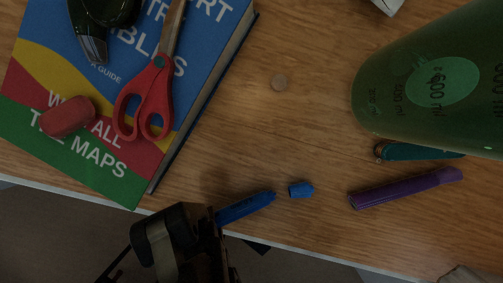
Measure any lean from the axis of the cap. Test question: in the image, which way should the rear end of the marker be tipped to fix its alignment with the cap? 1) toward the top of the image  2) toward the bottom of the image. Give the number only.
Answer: 1

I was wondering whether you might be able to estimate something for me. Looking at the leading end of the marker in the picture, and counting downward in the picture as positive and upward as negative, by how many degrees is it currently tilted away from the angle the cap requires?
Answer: -15°

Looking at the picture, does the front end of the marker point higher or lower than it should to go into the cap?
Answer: higher
